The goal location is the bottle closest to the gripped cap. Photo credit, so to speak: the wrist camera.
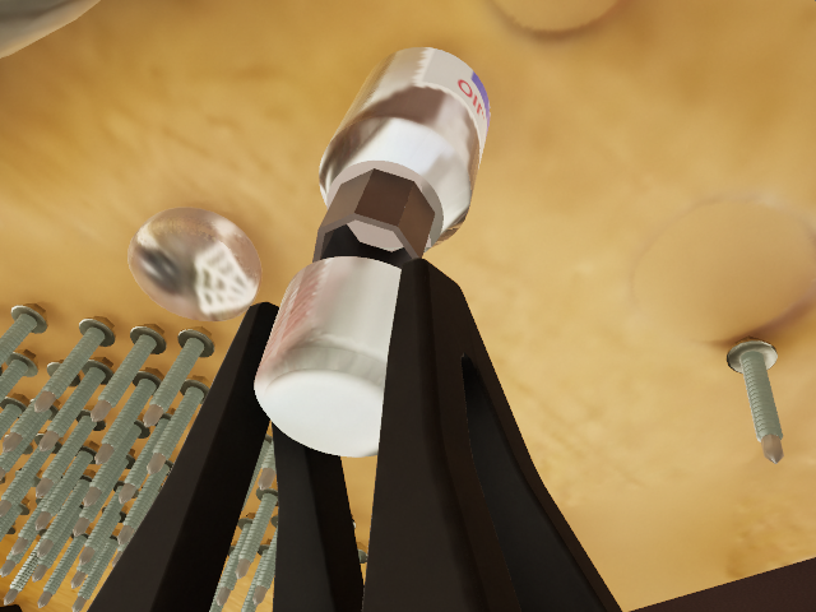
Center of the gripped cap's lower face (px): (364, 315)
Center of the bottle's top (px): (365, 261)
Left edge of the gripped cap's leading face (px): (286, 289)
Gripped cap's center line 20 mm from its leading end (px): (336, 413)
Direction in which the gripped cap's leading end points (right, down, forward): [0.16, -0.72, 0.68]
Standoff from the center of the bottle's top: 19.9 mm
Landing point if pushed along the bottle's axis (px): (389, 245)
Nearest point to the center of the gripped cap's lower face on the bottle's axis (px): (338, 330)
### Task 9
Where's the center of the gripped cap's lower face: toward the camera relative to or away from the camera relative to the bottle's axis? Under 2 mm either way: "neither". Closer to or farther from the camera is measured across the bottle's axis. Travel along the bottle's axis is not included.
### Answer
Toward
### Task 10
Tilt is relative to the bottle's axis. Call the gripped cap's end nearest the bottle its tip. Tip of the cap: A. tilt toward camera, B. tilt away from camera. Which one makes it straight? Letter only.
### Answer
B
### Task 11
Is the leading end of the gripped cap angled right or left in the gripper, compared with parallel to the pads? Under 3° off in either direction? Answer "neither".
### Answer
neither
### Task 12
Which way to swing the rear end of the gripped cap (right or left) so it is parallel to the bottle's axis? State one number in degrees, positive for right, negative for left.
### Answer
-3
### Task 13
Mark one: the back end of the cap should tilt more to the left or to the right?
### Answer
left
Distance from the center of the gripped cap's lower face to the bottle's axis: 6.5 mm
